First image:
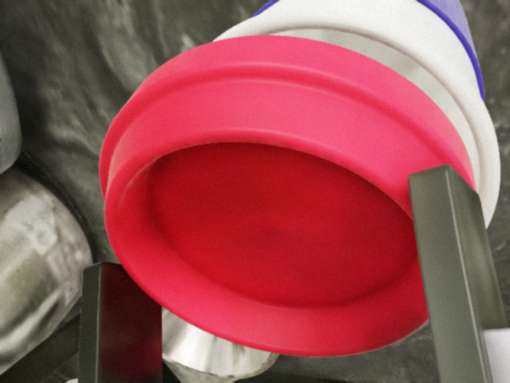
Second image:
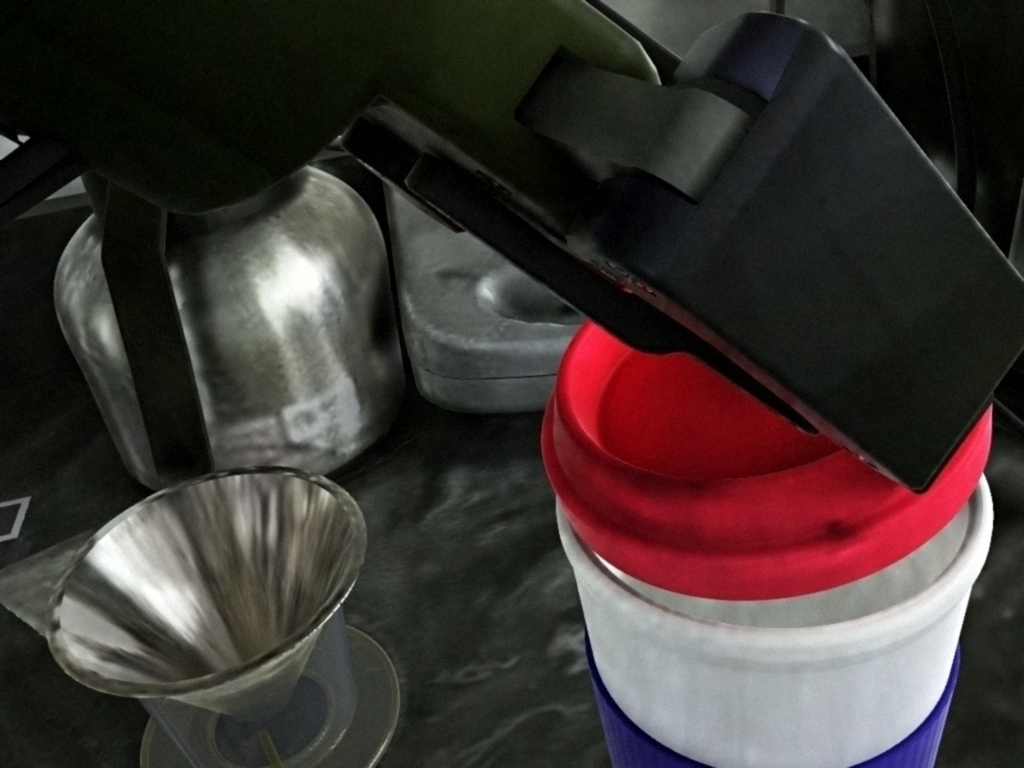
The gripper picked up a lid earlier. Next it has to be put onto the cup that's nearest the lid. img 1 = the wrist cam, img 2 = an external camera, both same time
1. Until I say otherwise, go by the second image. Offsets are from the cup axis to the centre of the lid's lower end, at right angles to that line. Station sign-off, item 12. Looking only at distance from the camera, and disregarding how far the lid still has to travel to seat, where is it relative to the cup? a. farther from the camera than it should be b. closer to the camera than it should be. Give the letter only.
a
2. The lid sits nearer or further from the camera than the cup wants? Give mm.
Further, 6 mm.
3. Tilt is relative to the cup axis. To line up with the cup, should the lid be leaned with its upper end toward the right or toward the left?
Its upper end should be leaned toward the right.
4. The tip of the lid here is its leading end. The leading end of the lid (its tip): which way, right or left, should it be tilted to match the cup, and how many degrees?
Left, 9°
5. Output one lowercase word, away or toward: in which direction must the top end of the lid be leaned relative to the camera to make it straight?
away
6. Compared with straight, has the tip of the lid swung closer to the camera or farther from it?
farther
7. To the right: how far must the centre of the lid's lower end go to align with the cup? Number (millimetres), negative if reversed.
1
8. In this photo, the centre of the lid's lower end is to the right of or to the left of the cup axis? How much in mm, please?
1 mm left
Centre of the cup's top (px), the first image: (315,183)
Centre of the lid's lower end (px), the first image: (285,196)
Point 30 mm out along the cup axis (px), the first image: (286,255)
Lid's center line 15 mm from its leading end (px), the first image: (273,240)
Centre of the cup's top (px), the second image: (763,480)
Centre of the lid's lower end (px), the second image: (759,430)
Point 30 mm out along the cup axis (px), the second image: (763,363)
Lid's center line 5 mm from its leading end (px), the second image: (755,413)
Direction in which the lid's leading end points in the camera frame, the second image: [0.30, 0.75, 0.59]
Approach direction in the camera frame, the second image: [0.14, 0.82, 0.55]
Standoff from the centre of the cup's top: 9 mm
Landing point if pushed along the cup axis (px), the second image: (759,462)
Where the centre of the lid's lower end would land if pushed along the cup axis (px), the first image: (293,178)
